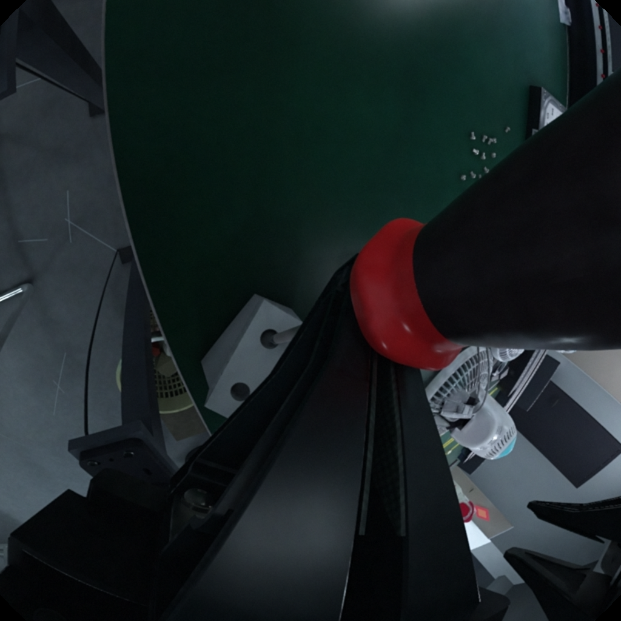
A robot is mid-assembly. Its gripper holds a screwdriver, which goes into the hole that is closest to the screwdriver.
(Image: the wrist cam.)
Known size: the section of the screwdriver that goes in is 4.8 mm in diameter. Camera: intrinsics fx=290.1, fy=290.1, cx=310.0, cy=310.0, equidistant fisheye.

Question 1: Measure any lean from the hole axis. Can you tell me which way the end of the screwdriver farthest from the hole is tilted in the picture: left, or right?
Right
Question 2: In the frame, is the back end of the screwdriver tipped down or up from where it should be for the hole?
up
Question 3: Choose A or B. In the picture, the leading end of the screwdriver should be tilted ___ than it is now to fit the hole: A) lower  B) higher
B
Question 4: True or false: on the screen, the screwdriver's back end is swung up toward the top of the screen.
True
